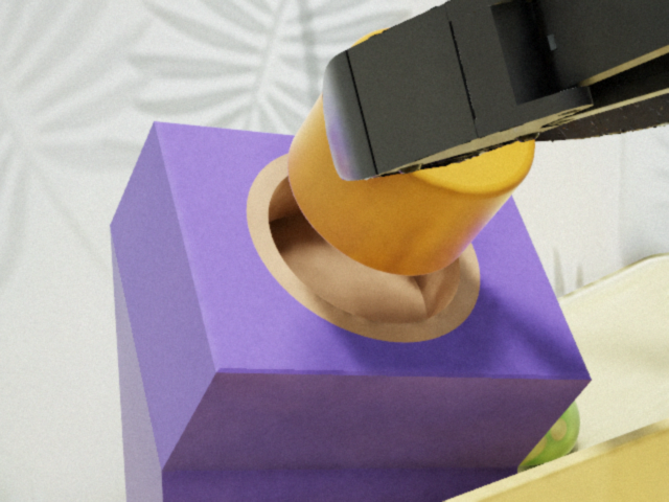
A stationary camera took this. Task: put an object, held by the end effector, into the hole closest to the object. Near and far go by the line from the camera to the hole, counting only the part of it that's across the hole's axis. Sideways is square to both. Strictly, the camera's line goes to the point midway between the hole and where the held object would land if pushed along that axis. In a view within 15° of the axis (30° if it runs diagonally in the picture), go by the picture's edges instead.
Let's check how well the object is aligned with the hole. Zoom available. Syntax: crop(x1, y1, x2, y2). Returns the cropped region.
crop(220, 30, 580, 390)
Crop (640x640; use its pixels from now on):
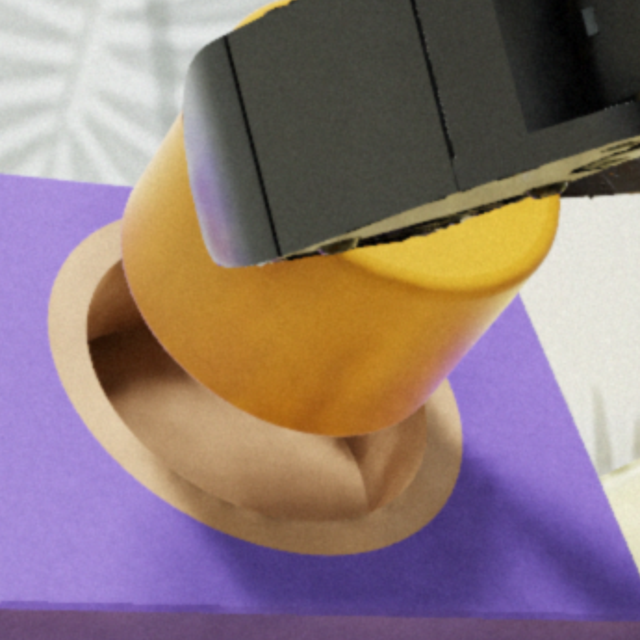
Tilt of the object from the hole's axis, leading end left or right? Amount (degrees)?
left, 4 deg
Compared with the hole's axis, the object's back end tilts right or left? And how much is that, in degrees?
right, 4 deg
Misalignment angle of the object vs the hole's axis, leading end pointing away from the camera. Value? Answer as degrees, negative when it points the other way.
4
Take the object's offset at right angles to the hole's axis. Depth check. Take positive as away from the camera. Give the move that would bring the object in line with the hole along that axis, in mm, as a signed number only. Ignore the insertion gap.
-2
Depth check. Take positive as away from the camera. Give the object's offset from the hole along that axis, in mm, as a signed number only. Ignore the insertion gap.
+2
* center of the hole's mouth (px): (259, 373)
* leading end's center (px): (282, 290)
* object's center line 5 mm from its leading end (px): (297, 270)
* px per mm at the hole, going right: 6.5
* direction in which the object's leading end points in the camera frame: [-0.41, 0.56, 0.72]
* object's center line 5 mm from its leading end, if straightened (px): (296, 268)
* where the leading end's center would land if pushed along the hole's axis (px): (245, 353)
